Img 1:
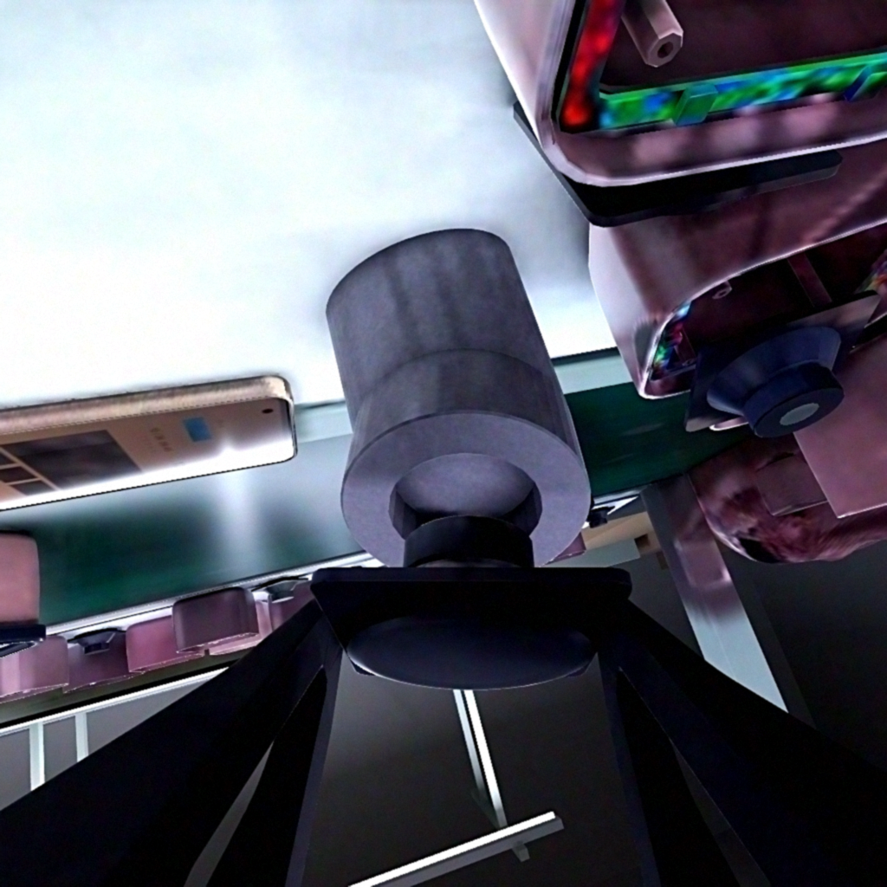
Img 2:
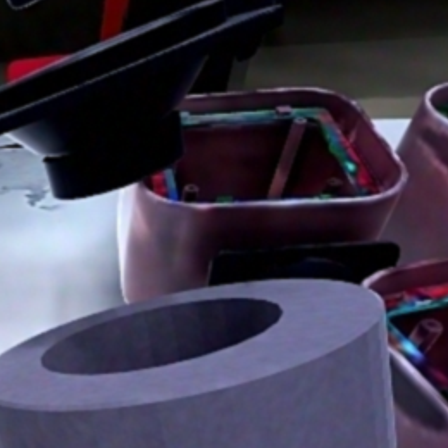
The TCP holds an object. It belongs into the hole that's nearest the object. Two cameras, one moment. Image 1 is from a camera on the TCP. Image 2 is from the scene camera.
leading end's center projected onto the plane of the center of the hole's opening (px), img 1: [465, 455]
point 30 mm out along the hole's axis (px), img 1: [467, 601]
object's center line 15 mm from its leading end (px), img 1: [468, 613]
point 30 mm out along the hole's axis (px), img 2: [118, 173]
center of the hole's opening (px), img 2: [151, 333]
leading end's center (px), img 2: [116, 176]
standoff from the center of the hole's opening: 30 mm
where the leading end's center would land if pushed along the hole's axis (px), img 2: [144, 311]
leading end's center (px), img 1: [468, 546]
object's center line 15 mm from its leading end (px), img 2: [100, 101]
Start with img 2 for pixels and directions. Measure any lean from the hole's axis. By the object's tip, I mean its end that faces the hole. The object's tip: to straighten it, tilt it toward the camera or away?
Toward, by 12°.
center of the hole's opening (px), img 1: [465, 511]
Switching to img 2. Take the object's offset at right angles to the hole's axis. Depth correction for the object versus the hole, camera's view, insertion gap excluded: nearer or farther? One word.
nearer
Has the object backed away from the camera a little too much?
Yes
